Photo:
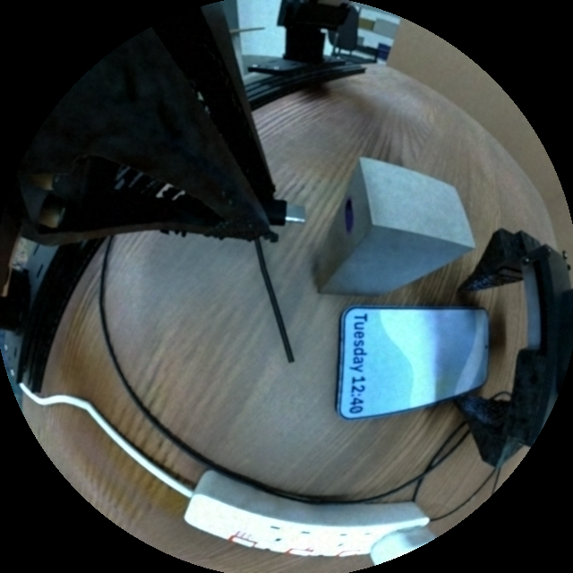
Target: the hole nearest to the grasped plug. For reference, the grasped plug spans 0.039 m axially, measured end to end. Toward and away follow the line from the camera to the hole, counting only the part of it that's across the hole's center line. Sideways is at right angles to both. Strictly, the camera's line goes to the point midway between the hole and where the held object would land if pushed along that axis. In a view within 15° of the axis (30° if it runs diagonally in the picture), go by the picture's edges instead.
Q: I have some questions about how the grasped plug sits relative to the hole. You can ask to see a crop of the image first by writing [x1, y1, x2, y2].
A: [220, 130, 380, 290]
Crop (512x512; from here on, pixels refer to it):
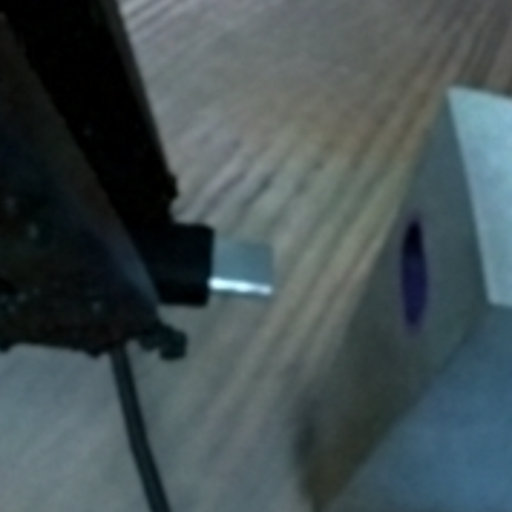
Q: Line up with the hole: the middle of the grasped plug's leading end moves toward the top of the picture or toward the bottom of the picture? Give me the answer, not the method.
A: up
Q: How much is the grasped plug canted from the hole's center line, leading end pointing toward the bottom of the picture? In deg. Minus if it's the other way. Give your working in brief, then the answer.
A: Leading end at (272, 272)
10 mm back along its center line: (192, 264)
If it were straight, that would be at (192, 267)
The difference has a component of 2.8 px toward the top of the picture
At about 7.82 px/mm, that's 2.8 / 7.82 = 0.4 mm
Its back end leans asin(0.4 / 10) = 2° that way, so its leading end points toward the bottom of the picture
Final answer: 2
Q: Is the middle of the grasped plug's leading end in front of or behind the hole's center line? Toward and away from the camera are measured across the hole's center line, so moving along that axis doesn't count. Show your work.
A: Leading end at (272, 272), hole at (413, 272)
Gap along the axis ≈ 15.3 mm
Pushed straight in, it lands at (390, 284)
Its miss has a component of 20.7 px away from the viewer
Scale that way ≈ 2.21 px/mm
Offset = 20.7 / 2.21 = 9.4 mm
Final answer: behind
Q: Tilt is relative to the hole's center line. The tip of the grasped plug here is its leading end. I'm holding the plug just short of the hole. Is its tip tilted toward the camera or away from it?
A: Away from the camera.
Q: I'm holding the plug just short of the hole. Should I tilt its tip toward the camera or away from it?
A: Toward the camera.
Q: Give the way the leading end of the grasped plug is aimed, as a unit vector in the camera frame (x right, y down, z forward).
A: [0.99, 0.07, 0.08]
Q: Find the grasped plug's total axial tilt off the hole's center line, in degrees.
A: 4
